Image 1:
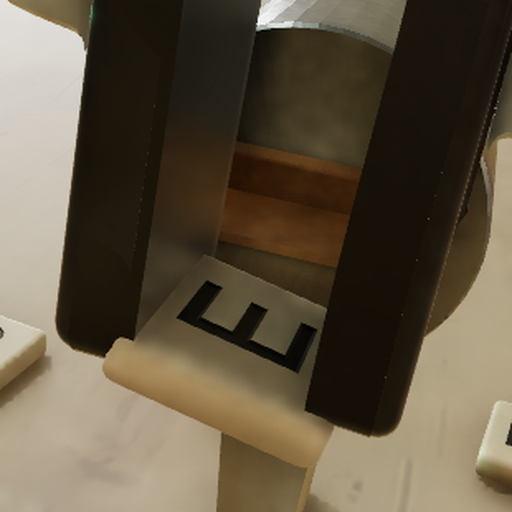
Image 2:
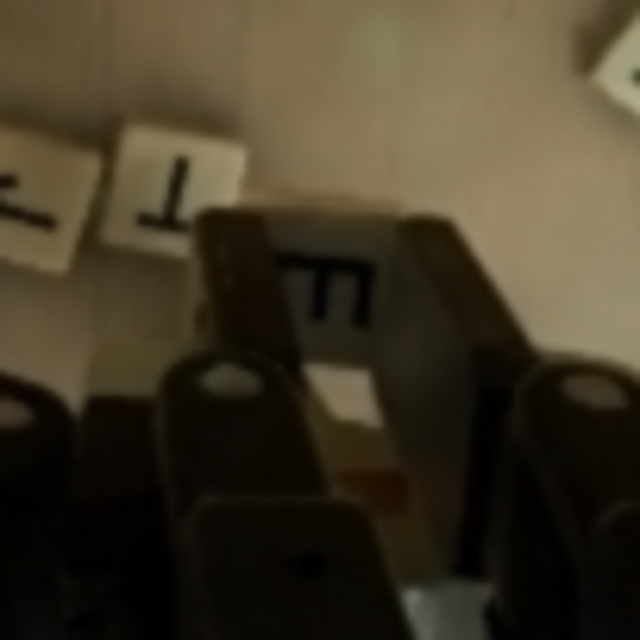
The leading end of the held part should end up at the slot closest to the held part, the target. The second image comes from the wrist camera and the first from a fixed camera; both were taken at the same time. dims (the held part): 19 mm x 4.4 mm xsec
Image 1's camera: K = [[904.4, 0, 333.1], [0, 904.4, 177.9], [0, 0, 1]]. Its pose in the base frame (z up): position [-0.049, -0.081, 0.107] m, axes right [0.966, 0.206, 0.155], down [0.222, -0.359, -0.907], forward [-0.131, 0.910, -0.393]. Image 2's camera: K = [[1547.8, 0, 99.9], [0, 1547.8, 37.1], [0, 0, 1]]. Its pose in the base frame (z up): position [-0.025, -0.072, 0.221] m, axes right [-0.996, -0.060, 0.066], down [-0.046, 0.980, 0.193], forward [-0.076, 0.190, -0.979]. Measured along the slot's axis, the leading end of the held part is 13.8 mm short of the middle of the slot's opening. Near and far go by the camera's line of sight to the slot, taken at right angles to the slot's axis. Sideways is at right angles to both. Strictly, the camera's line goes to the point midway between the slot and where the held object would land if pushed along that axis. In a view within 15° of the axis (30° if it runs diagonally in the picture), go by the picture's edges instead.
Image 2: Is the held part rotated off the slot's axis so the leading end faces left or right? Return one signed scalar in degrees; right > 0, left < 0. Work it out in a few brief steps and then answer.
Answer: Leading end at (308, 359)
10 mm back along its center line: (317, 276)
If it were straight, that would be at (315, 274)
The difference has a component of 2.0 px right
At about 9.2 px/mm, that's 2.0 / 9.2 = 0.2 mm
Its tail end leans asin(0.2 / 10) = 1° that way, so its leading end points left
=> -1

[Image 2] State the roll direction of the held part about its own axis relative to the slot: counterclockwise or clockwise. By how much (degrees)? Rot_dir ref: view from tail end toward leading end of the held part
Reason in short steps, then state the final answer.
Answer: Across its leading end, its midline runs from (224, 349) to (394, 369)
Matched to the slot, that would run from (224, 357) to (392, 361)
So it's rolled about 12° clockwise
=> clockwise, 12°

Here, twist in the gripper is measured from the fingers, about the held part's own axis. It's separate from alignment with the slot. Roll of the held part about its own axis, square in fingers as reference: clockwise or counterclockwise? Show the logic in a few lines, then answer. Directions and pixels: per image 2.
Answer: Across its leading end, its midline runs from (224, 349) to (394, 369)
Square in the fingers, that would run from (224, 356) to (393, 362)
So it's rolled about 9° clockwise
=> clockwise

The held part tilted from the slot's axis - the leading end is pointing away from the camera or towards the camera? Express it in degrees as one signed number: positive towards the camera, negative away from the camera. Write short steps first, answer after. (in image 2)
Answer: If it were straight, the held part would be seen about 68° from end-on
It's seen about 63° from end-on
Its tail end leans 68 - 63 = 5° towards the camera, so its leading end points away from the camera
=> -5

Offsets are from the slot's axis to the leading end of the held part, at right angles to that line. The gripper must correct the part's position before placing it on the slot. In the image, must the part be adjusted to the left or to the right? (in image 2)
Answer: To the right

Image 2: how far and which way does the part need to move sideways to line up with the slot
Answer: 1.6 mm right

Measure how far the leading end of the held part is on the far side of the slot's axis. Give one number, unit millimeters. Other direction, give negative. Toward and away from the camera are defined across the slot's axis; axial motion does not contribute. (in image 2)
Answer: +3.6

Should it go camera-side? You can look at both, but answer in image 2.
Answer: Yes.
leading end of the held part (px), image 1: (272, 301)
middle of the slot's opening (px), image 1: (302, 208)
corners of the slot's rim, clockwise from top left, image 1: (200, 143), (420, 192), (403, 273), (191, 223)
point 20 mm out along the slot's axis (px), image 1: (252, 296)
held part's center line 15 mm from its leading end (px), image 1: (226, 378)
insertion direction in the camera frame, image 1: [0.19, -0.36, 0.91]
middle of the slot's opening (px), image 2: (313, 491)
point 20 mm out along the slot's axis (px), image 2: (326, 320)
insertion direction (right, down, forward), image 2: [-0.04, 0.98, 0.19]
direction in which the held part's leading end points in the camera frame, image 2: [-0.05, 0.96, 0.27]
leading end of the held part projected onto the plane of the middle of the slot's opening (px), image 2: (300, 474)
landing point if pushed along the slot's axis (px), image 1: (303, 241)
